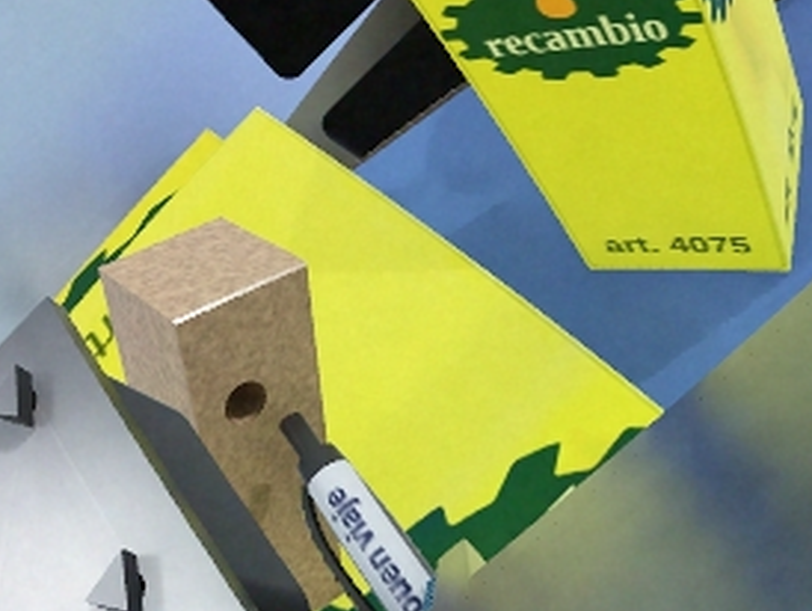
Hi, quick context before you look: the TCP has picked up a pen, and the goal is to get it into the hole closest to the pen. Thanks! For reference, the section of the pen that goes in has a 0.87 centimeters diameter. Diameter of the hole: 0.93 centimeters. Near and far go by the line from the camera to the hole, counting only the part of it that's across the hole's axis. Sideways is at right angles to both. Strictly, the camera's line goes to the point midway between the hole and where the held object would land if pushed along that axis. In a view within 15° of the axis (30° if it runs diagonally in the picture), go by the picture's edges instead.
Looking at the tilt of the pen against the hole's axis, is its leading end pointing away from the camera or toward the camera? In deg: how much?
Toward, 9°

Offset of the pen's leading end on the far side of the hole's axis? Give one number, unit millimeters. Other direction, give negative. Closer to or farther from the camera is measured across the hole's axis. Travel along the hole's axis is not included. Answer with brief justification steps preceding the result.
Leading end at [290, 422], hole at [245, 403]
Gap along the axis ≈ 5.5 mm
Pushed straight in, it lands at [274, 409]
Its miss has a component of 26.6 px away from the camera
Scale that way ≈ 3.71 px/mm
Offset = 26.6 / 3.71 = 7.2 mm
So: +7.2

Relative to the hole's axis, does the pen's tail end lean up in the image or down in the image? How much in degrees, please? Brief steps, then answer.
Leading end at [290, 422]
30 mm back along its center line: [373, 539]
If it were straight, that would be at [393, 498]
The difference has a component of 45.4 px down in the image
At about 5.77 px/mm, that's 45.4 / 5.77 = 7.9 mm
Its tail end leans asin(7.9 / 30) = 15° that way, so its leading end points up in the image
So: Down, 15°

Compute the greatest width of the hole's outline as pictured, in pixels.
49 px

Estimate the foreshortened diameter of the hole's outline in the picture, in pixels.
35 px

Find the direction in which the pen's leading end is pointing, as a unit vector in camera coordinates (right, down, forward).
[-0.52, -0.73, 0.46]

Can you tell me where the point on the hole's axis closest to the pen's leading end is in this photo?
[262, 415]
